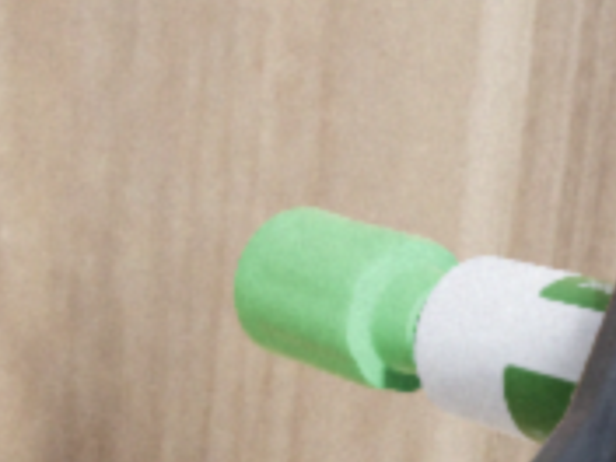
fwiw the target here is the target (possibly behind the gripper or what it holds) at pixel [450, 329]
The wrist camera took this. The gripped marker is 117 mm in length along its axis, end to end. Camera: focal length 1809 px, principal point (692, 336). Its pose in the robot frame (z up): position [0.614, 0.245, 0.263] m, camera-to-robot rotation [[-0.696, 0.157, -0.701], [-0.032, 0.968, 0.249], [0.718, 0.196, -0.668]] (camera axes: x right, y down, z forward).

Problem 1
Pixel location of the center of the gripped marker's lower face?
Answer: (476, 337)
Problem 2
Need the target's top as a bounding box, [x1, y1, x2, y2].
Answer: [408, 278, 490, 380]
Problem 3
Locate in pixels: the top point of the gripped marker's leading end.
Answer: (500, 258)
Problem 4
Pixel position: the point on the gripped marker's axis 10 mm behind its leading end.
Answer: (541, 354)
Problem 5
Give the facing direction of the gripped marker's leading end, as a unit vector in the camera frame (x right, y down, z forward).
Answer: [-0.73, -0.17, 0.66]
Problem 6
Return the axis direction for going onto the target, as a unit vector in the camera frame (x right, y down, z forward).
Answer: [-0.72, -0.20, 0.67]
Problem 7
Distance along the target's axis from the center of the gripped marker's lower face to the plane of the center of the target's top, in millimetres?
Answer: 0.6 mm
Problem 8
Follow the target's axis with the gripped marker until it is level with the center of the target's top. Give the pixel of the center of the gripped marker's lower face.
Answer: (473, 336)
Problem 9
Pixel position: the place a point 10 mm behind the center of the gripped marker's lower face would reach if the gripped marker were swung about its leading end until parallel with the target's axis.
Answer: (540, 356)
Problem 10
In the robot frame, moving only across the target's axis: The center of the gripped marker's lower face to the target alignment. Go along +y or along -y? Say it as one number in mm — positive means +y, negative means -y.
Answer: -1.2
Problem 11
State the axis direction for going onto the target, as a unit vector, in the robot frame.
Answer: [0.00, 0.00, -1.00]
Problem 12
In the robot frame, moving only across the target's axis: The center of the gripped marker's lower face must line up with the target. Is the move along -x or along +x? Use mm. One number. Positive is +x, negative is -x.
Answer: 2.9
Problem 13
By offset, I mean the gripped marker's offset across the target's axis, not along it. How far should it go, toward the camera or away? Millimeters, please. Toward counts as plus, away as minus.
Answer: +3.2 mm
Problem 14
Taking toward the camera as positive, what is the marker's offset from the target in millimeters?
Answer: -3.2 mm
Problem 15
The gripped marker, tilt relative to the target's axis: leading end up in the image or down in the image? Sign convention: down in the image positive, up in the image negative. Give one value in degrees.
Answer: 1
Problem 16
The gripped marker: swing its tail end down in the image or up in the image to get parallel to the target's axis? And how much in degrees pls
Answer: 1° down
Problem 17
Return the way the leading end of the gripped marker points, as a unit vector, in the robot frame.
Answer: [0.01, 0.02, -1.00]
